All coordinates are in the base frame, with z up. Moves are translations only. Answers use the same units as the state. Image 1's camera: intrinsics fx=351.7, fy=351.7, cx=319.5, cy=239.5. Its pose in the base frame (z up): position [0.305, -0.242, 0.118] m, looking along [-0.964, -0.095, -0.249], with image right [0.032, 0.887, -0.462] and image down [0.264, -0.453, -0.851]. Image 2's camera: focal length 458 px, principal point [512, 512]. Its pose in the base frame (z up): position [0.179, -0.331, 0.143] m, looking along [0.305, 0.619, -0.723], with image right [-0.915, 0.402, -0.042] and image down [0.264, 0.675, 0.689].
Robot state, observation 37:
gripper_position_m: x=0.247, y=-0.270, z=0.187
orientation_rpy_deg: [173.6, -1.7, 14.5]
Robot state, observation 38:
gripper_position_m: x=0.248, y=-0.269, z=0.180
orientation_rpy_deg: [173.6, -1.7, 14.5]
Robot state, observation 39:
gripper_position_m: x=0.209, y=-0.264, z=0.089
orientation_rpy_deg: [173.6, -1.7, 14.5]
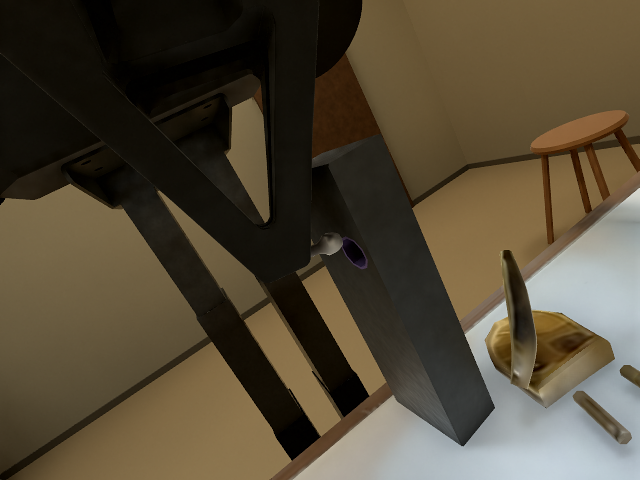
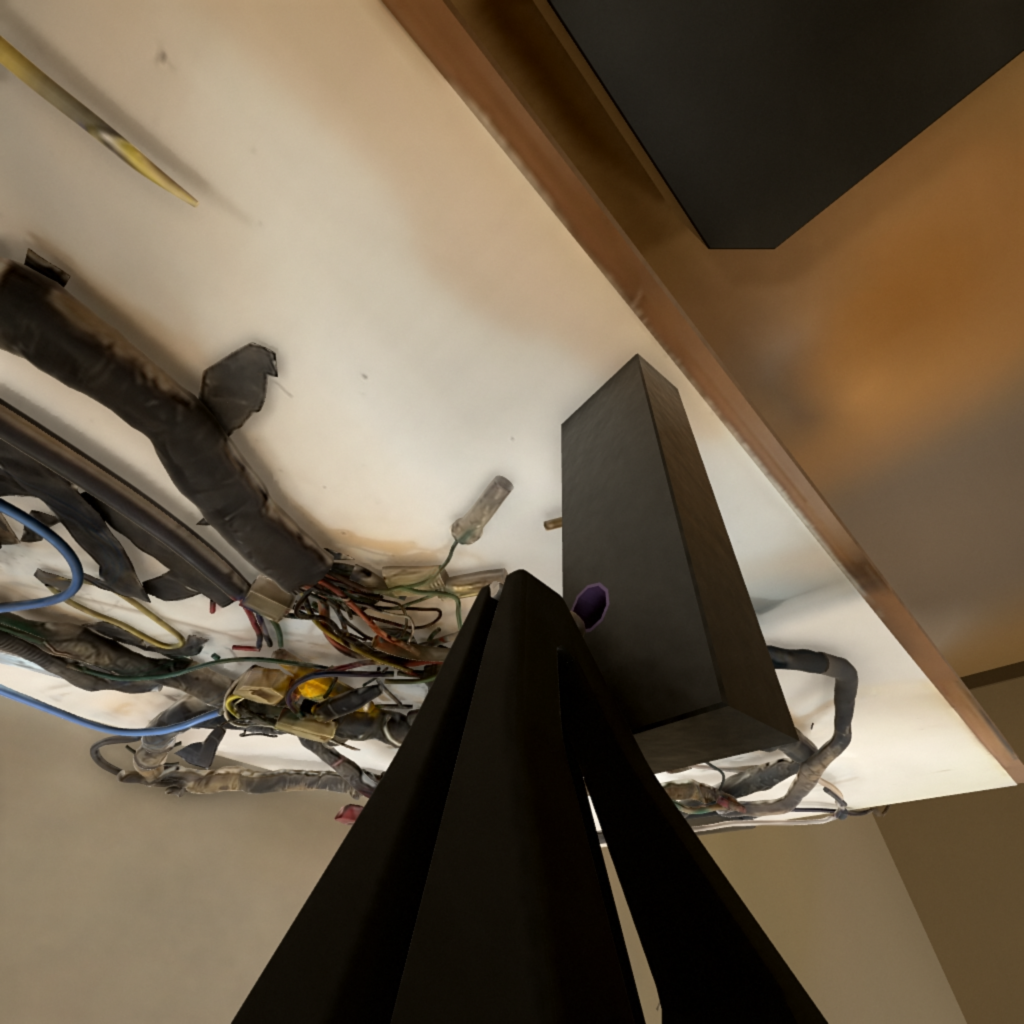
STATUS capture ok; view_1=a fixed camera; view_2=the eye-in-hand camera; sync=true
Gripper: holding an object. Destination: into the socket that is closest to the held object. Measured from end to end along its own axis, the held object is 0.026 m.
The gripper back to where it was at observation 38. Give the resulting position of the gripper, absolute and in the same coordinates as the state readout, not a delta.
x=0.248, y=-0.269, z=0.180
